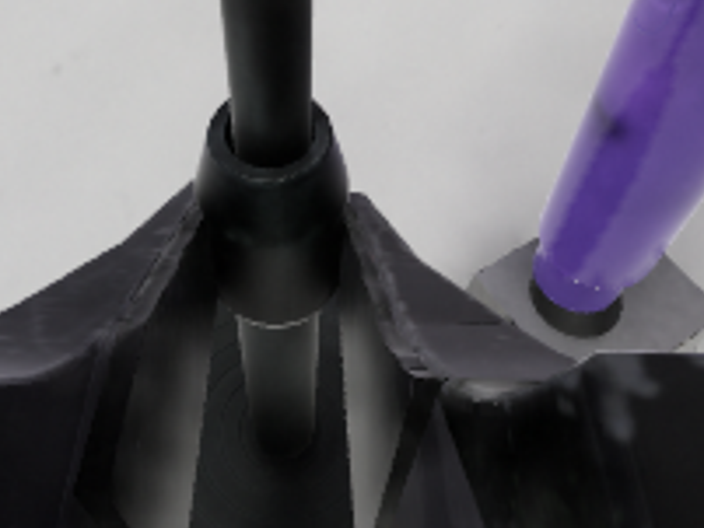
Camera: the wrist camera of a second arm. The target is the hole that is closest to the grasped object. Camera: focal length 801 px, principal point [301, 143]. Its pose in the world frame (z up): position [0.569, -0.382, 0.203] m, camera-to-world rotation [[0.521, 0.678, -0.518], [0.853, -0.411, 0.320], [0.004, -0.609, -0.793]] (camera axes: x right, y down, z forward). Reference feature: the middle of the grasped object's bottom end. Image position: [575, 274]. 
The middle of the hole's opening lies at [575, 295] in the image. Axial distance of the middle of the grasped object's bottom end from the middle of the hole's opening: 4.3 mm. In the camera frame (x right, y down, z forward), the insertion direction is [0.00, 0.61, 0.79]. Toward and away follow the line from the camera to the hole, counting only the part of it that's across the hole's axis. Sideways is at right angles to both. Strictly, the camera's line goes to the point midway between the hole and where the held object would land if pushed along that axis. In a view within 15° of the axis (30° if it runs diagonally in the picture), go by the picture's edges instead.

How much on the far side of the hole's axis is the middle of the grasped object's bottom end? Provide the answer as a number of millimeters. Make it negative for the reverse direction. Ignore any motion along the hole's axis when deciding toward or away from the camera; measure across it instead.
3.5
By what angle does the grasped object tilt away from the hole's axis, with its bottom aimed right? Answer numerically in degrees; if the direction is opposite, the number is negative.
0
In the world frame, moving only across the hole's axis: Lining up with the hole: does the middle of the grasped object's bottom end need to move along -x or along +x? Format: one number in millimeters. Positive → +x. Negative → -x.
4.0
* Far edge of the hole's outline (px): [594, 262]
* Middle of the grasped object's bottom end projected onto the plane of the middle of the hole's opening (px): [571, 281]
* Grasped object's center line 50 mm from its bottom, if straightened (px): [632, 176]
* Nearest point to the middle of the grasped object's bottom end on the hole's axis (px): [579, 288]
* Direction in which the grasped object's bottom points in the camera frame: [0.00, 0.61, 0.80]
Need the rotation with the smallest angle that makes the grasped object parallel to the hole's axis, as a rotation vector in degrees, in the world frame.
[0, 0, 0]
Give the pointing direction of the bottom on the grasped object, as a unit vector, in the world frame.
[0.00, 0.01, -1.00]
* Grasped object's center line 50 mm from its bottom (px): [631, 176]
